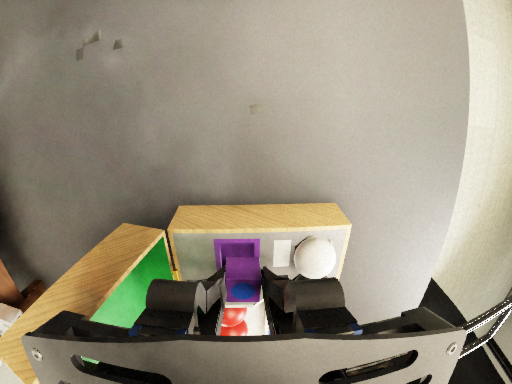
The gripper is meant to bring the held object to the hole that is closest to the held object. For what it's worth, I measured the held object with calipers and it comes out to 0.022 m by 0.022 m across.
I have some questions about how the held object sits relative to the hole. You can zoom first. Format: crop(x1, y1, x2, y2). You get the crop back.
crop(180, 220, 280, 320)
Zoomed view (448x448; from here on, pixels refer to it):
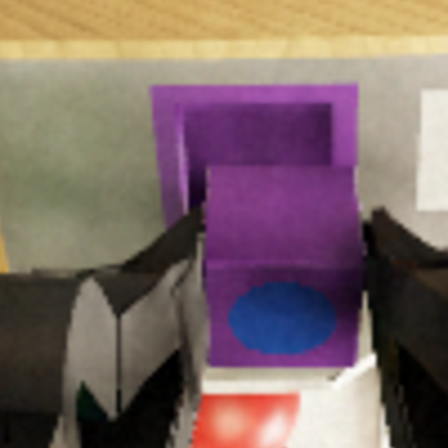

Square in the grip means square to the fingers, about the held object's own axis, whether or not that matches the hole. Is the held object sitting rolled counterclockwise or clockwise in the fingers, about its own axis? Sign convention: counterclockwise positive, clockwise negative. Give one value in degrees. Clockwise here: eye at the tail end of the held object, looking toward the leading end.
-1.2

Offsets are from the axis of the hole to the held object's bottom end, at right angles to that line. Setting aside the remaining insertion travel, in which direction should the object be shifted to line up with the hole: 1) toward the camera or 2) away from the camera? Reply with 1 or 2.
1

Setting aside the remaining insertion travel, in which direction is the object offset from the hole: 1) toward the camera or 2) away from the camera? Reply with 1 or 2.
2

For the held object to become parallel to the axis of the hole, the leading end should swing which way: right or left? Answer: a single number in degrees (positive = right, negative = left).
0.5

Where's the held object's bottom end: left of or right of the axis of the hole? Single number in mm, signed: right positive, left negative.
4

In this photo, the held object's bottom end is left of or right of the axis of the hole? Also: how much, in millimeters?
right, 4 mm

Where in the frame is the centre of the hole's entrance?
x=257, y=166

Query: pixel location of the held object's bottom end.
x=281, y=218

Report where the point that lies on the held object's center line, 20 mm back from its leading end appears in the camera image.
x=282, y=310

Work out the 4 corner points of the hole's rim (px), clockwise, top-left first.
x=174, y=102, x=338, y=102, x=335, y=224, x=183, y=224

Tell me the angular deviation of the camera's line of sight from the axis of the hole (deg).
38.1°

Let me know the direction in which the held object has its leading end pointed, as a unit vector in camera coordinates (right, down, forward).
[-0.05, -0.39, 0.92]

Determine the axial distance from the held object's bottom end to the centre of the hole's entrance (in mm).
10 mm

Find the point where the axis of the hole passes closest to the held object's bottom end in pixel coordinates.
x=256, y=204

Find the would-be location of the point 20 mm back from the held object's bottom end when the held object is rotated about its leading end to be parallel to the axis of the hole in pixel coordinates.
x=281, y=309

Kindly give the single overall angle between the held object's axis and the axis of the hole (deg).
0.5°
